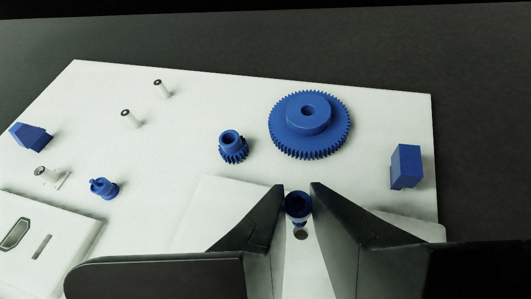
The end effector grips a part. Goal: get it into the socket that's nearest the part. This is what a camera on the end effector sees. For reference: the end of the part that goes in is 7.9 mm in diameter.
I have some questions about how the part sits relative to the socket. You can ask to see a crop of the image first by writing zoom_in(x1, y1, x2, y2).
zoom_in(240, 180, 340, 280)
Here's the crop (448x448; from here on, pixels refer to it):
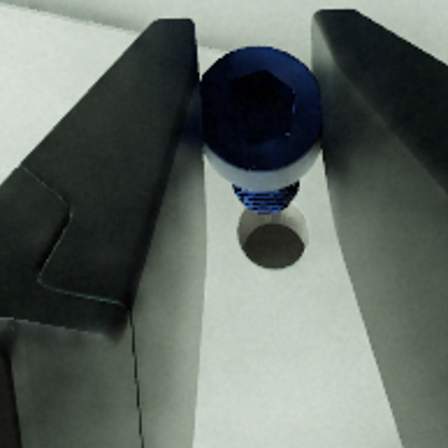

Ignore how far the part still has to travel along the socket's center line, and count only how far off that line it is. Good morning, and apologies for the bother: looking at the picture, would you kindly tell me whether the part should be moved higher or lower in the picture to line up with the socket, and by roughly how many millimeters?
Lower, by 1.7 mm
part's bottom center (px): [265, 179]
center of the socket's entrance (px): [273, 232]
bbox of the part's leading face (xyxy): [231, 145, 299, 214]
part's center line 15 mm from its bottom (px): [261, 143]
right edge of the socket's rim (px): [308, 231]
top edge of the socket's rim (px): [270, 196]
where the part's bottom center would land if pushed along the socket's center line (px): [268, 218]
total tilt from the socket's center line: 2 degrees
